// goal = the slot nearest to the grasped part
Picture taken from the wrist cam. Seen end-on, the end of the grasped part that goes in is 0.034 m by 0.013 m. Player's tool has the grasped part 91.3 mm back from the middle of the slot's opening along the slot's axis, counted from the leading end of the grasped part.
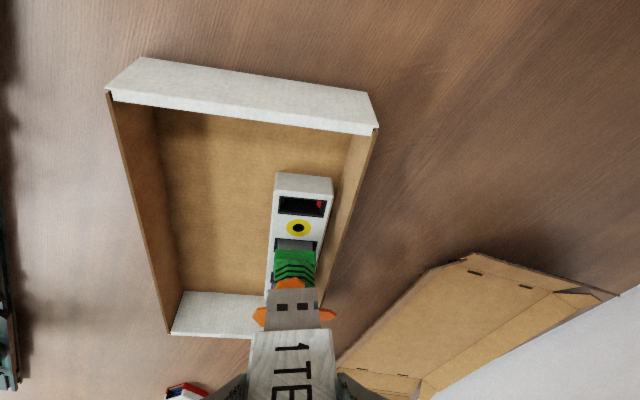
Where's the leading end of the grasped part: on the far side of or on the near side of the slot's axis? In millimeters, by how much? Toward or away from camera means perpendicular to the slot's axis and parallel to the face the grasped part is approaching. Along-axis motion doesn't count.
Near side, 1 mm
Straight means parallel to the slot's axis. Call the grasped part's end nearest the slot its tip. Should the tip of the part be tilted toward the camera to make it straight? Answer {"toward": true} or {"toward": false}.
{"toward": true}
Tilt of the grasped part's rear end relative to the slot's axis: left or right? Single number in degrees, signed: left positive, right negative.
-1.6
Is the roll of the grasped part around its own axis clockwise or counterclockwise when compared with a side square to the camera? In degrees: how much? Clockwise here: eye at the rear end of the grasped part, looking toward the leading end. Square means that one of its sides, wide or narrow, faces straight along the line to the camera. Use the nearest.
Counterclockwise, 1.6°
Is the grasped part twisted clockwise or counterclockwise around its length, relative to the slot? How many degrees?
Counterclockwise, 7.8°
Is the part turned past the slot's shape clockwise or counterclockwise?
counterclockwise
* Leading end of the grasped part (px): [292, 293]
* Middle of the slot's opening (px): [302, 207]
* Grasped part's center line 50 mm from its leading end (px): [292, 358]
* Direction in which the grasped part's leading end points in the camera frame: [-0.07, -0.48, 0.87]
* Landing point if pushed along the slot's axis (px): [295, 206]
